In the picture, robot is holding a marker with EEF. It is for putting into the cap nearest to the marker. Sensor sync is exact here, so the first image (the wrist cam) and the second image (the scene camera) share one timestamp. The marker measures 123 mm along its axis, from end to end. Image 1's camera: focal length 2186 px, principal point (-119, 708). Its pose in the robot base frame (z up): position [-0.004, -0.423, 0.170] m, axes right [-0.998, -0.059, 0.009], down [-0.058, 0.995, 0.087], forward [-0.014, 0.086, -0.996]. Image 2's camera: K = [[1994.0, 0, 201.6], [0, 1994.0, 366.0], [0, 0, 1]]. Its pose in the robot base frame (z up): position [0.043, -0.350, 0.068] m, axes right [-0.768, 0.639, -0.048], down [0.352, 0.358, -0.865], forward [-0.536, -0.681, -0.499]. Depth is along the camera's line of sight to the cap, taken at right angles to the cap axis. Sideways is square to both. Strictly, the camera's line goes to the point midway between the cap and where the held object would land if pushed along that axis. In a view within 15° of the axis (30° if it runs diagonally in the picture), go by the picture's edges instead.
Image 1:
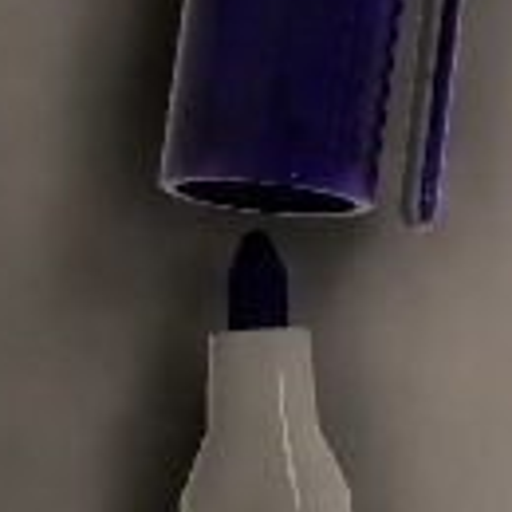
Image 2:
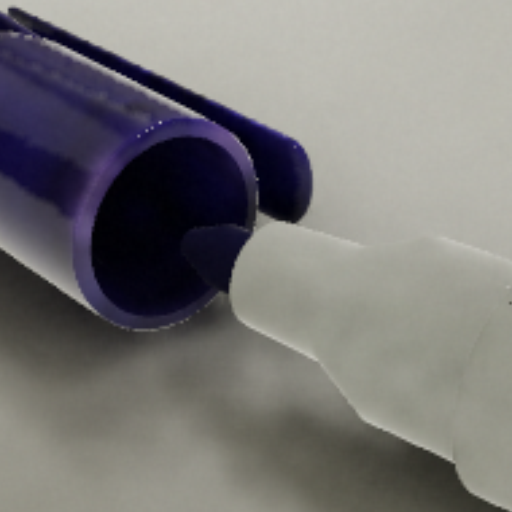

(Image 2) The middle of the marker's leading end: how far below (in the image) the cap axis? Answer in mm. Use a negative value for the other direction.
0.3

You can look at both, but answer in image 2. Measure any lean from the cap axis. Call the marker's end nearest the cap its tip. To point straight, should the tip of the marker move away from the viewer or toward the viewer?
away

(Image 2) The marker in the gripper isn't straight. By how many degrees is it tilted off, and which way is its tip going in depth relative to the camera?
8°, tip toward the camera

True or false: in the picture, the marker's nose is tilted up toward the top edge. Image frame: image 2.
False

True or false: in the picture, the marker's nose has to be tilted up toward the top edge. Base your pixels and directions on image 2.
True
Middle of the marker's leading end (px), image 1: (255, 228)
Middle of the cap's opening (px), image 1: (265, 197)
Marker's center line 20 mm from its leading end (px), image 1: (264, 503)
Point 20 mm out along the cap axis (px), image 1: (225, 470)
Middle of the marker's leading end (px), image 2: (185, 240)
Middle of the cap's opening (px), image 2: (170, 227)
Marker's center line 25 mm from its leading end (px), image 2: (482, 360)
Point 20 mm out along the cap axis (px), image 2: (355, 335)
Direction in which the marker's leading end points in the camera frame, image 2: [-0.72, -0.33, 0.61]
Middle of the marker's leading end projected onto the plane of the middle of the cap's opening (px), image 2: (166, 229)
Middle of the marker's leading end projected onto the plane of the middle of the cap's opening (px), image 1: (259, 196)
